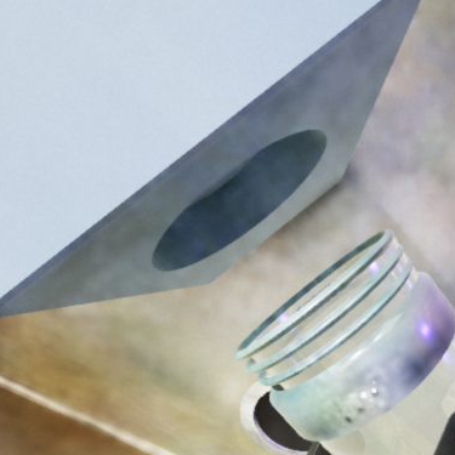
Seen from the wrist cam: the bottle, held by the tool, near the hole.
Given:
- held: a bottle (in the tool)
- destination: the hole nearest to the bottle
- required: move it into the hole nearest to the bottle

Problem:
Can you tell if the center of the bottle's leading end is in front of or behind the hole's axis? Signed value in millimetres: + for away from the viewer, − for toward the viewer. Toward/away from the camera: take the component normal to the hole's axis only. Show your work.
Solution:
Leading end at (309, 288), hole at (246, 207)
Gap along the axis ≈ 30.3 mm
Pushed straight in, it lands at (235, 198)
Its miss has a component of 13.1 px toward the viewer
Scale that way ≈ 0.94 px/mm
Offset = 13.1 / 0.94 = 13.9 mm
Answer: -13.9
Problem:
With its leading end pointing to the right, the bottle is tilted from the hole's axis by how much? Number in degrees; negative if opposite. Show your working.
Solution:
Leading end at (309, 288)
50 mm back along its center line: (396, 394)
If it were straight, that would be at (396, 395)
The difference has a component of 0.6 px to the right
At about 2.58 px/mm, that's 0.6 / 2.58 = 0.2 mm
Its rear end leans asin(0.2 / 50) = 0° that way
Answer: 0
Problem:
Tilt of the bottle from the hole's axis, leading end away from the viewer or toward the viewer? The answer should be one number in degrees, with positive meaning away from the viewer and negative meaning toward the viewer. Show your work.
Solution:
If it were straight, the bottle would be seen about 93° from end-on
It's seen about 94° from end-on
Its rear end leans 94 - 93 = 1° away from the viewer, so its leading end points toward the viewer
Answer: -1
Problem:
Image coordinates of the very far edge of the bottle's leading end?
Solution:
(306, 284)
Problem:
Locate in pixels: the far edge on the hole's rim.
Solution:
(258, 223)
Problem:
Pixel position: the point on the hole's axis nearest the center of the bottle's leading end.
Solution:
(309, 285)
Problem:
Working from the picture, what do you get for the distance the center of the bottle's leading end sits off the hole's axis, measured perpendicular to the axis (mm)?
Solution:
14.0 mm
